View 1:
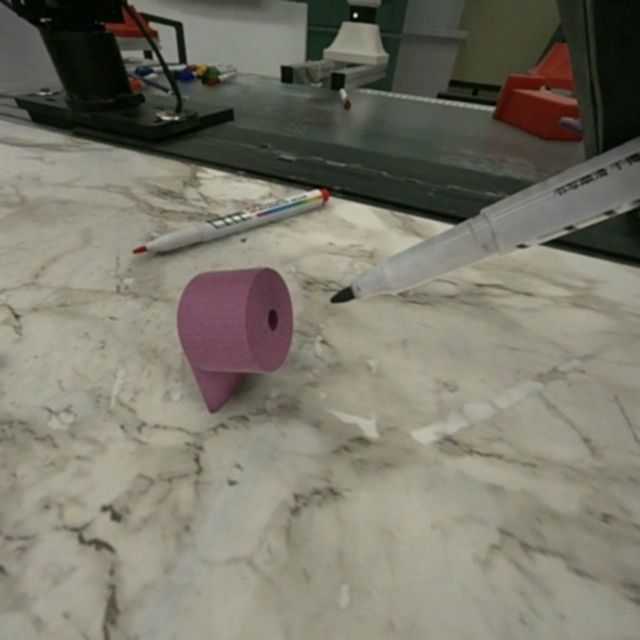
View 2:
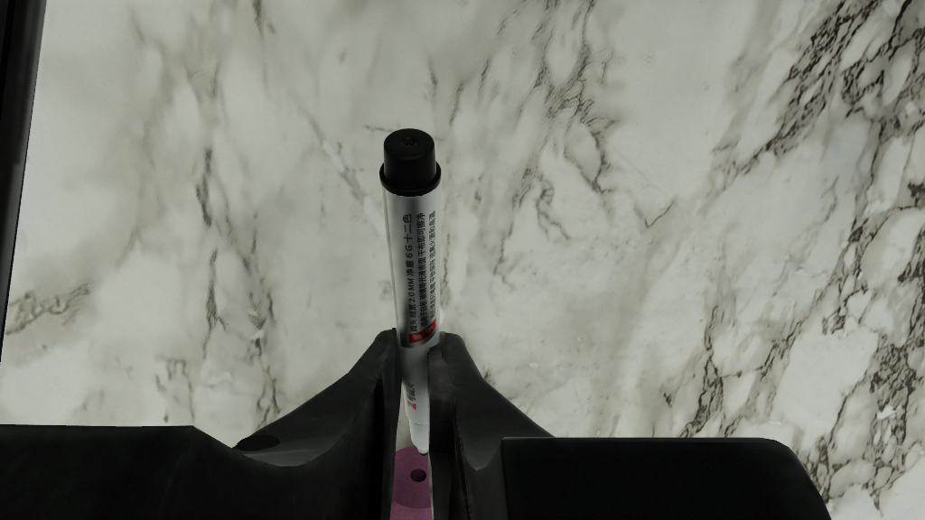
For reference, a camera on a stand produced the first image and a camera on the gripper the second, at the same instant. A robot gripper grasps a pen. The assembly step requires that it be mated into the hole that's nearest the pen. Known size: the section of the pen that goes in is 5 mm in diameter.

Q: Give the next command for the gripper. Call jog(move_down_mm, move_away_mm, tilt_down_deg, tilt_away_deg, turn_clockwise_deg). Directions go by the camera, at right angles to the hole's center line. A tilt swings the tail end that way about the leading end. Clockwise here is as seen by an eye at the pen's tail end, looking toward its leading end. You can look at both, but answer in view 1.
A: jog(4.5, 4.8, 19, 9, 0)
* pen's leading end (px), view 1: (330, 301)
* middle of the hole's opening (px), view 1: (273, 320)
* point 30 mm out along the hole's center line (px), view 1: (379, 318)
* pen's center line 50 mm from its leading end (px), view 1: (573, 199)
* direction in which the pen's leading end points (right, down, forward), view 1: [-0.84, 0.33, 0.44]
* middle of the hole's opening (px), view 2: (418, 475)
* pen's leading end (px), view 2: (424, 455)
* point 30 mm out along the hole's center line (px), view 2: (424, 418)
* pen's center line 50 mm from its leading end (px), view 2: (420, 388)
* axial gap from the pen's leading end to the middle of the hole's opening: 18 mm
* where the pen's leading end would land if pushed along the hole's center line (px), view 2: (419, 489)
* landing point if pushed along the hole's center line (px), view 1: (264, 304)
